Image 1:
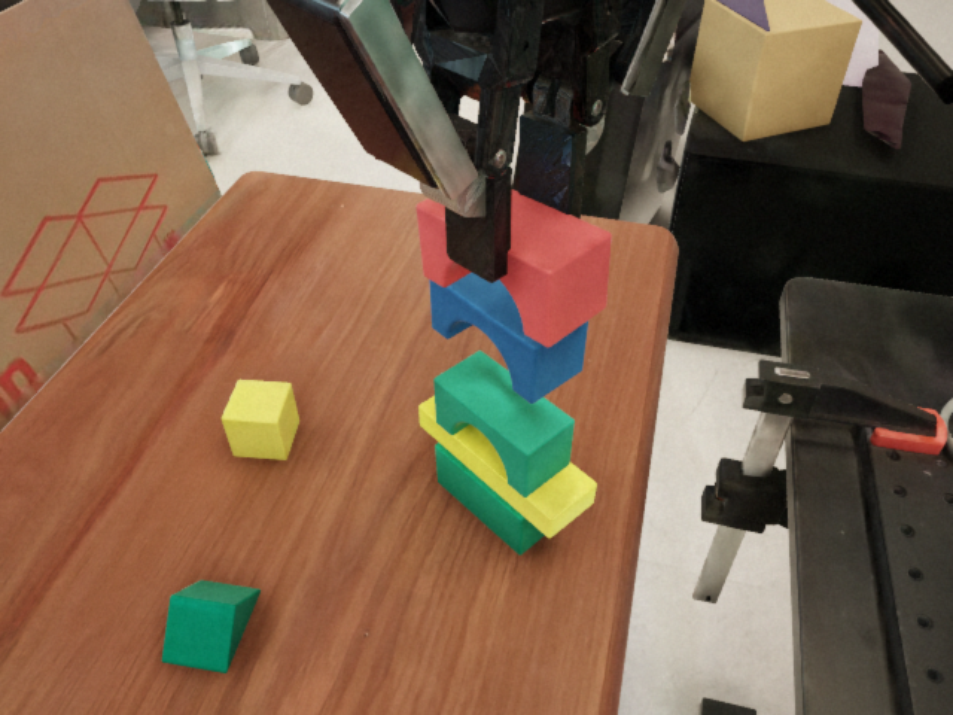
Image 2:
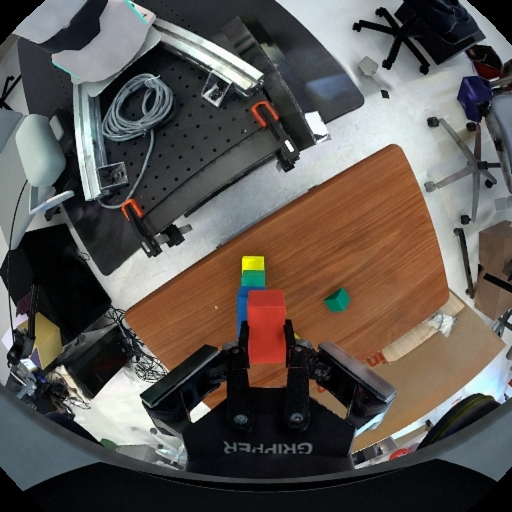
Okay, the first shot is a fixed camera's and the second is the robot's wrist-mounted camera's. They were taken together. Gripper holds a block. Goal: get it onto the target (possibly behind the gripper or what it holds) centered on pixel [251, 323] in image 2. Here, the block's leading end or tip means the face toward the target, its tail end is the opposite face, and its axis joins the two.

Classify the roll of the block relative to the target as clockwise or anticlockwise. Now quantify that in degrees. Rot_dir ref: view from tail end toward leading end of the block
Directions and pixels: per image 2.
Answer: 3 degrees anticlockwise
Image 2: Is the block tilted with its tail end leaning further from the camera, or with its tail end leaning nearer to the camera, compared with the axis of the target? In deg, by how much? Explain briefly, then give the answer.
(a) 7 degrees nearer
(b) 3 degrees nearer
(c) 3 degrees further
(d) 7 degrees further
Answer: Leading end at (266, 318)
20 mm back along its center line: (266, 331)
If it were straight, that would be at (266, 330)
The difference has a component of 1.2 px further from the camera
At about 0.97 px/mm, that's 1.2 / 0.97 = 1.2 mm
Its tail end leans asin(1.2 / 20) = 3° that way, so its leading end points nearer to the camera
So: c
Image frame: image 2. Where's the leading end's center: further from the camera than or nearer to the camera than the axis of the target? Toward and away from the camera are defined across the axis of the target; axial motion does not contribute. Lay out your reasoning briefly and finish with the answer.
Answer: Image 2: leading end at (266, 318), target at (251, 323)
Image 1: leading end at (511, 292), target at (506, 291)
Let g be the gap along the axis, d the offset away from image 2's camera, and s the offset to the right in image 2
s ≈ 14.3 mm
In image 2 it looks -6.3 mm out along the axis: 0.53 g + 0.85 d - 0.05 s = -6.3
In image 1 it looks -0.1 mm out along the axis: 0.79 g + 0.45 d - 0.43 s = -0.1
Solving: g = 17.7 mm, d = -17.6 mm
So: Nearer
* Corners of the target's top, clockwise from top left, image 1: (426, 271), (481, 243), (591, 313), (535, 348)
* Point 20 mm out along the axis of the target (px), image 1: (507, 248)
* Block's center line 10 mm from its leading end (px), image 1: (511, 267)
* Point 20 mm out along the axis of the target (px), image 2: (250, 334)
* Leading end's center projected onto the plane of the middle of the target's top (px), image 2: (265, 309)
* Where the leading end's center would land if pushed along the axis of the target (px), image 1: (510, 331)
